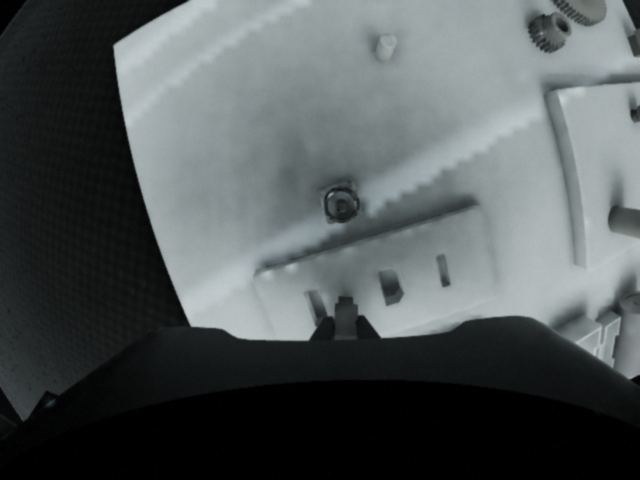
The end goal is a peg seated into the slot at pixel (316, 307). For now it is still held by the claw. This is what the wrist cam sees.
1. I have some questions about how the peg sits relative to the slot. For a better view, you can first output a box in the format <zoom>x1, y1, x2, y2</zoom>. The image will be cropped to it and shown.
<zoom>290, 250, 410, 370</zoom>
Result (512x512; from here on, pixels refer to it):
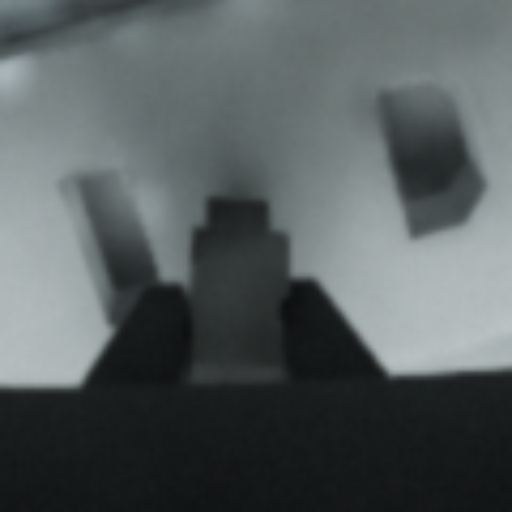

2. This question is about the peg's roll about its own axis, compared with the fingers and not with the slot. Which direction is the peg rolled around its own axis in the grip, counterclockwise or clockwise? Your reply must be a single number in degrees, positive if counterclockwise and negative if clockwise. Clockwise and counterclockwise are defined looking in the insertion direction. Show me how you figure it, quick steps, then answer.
Across its leading end, its midline runs from (200, 268) to (260, 271)
Square in the fingers, that would run from (200, 271) to (260, 269)
So it's rolled about 6° clockwise
Answer: -6

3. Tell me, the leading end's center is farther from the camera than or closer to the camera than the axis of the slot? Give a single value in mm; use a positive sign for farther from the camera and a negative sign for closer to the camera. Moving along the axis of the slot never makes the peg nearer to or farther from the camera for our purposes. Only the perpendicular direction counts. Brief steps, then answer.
Leading end at (230, 270), slot at (114, 246)
Gap along the axis ≈ 1.5 mm
Pushed straight in, it lands at (229, 264)
Its miss has a component of 14.2 px farther from the camera
Scale that way ≈ 8.03 px/mm
Offset = 14.2 / 8.03 = 1.8 mm
Answer: 1.8

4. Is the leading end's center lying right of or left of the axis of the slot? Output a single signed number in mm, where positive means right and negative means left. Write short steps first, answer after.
Leading end at (230, 270), slot at (114, 246)
Gap along the axis ≈ 1.5 mm
Pushed straight in, it lands at (229, 264)
Its miss has a component of 115.8 px right
Scale that way ≈ 8.82 px/mm
Offset = 115.8 / 8.82 = 13.1 mm
Answer: 13.1

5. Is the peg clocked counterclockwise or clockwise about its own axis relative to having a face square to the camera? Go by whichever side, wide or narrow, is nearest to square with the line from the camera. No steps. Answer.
clockwise

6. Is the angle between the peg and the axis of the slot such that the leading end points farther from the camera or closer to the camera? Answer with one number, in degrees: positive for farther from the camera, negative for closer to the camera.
-7

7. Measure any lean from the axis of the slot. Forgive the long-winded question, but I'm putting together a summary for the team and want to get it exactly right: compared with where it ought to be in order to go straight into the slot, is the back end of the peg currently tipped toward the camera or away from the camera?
Away

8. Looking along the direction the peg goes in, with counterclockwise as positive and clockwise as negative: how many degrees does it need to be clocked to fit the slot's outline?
21°

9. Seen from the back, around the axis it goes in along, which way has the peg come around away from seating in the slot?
Clockwise

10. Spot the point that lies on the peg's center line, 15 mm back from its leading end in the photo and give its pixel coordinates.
(233, 344)

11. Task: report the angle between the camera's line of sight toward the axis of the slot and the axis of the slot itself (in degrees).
23

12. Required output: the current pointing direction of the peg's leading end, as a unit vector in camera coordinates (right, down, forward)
[0.05, -0.30, 0.95]

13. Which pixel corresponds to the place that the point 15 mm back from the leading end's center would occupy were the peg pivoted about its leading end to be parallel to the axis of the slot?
(234, 329)

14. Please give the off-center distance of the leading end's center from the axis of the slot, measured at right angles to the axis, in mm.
13.2
